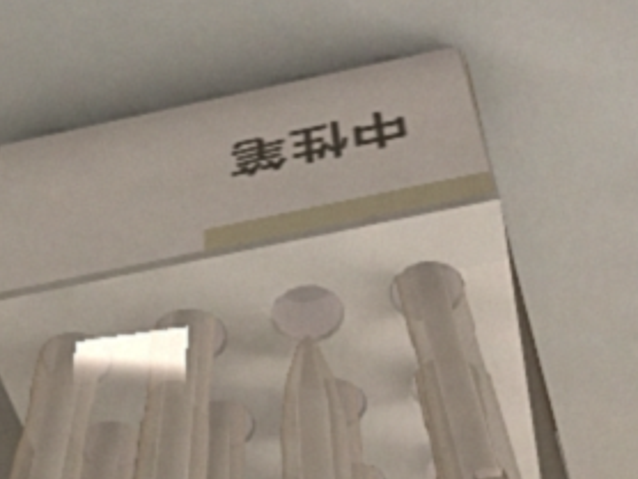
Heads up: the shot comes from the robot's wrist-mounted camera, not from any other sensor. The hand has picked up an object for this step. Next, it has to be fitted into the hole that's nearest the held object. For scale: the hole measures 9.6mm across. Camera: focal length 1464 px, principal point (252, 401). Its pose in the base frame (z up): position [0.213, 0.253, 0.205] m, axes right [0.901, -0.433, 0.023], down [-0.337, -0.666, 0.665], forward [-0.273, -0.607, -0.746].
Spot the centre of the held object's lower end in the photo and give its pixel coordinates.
(307, 335)
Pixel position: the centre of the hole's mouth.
(307, 314)
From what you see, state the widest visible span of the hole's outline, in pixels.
68 px
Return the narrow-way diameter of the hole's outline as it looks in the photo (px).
53 px
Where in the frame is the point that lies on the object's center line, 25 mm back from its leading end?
(315, 460)
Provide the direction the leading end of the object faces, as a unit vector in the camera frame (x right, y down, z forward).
[-0.02, -0.68, 0.73]
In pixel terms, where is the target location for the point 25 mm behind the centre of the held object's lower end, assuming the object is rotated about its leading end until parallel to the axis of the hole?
(316, 457)
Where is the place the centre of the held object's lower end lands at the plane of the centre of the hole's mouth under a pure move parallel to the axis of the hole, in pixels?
(306, 329)
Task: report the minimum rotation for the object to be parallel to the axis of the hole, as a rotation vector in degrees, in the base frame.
[-1, 1, 0]
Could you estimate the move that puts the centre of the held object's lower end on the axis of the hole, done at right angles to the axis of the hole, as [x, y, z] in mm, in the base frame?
[1.2, 2.4, 0.0]
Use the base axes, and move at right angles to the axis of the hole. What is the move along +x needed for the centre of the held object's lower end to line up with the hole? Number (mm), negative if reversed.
1.2
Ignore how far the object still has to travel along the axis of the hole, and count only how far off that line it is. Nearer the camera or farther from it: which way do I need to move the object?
Nearer the camera.
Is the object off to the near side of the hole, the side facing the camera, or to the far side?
far
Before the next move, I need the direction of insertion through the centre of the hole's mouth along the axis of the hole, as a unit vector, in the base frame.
[0.00, 0.00, -1.00]
